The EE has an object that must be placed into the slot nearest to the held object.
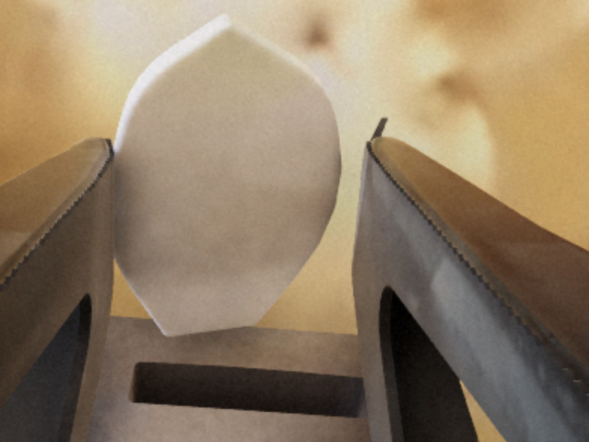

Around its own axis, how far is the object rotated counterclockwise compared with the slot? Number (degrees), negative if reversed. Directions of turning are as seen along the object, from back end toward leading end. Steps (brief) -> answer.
Across its leading end, its midline runs from (157, 329) to (254, 323)
Matched to the slot, that would run from (157, 322) to (255, 330)
So it's rolled about 10° counterclockwise
=> 10
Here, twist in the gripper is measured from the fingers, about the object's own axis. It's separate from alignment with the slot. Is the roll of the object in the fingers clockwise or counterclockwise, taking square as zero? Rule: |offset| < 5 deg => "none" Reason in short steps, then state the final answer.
Across its leading end, its midline runs from (157, 329) to (254, 323)
Square in the fingers, that would run from (157, 323) to (255, 329)
So it's rolled about 10° counterclockwise
=> counterclockwise
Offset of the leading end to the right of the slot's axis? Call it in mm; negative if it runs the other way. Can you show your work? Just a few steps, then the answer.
Leading end at (206, 326), slot at (251, 388)
Gap along the axis ≈ 3.9 mm
Pushed straight in, it lands at (204, 349)
Its miss has a component of 52.5 px left
Scale that way ≈ 8.14 px/mm
Offset = 52.5 / 8.14 = 6.4 mm
=> -6.4
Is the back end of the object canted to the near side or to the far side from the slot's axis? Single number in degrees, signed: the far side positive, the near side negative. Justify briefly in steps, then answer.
Leading end at (206, 326)
30 mm back along its center line: (229, 116)
If it were straight, that would be at (230, 118)
The difference has a component of 1.9 px to the far side
At about 4.79 px/mm, that's 1.9 / 4.79 = 0.4 mm
Its back end leans asin(0.4 / 30) = 1° that way, so its leading end points to the near side
=> 1
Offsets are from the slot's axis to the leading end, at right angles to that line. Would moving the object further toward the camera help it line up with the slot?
Yes
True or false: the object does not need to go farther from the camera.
True
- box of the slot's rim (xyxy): [127, 359, 372, 419]
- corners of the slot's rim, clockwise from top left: (134, 359), (366, 376), (372, 419), (127, 402)
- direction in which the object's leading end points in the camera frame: [-0.13, 0.88, 0.46]
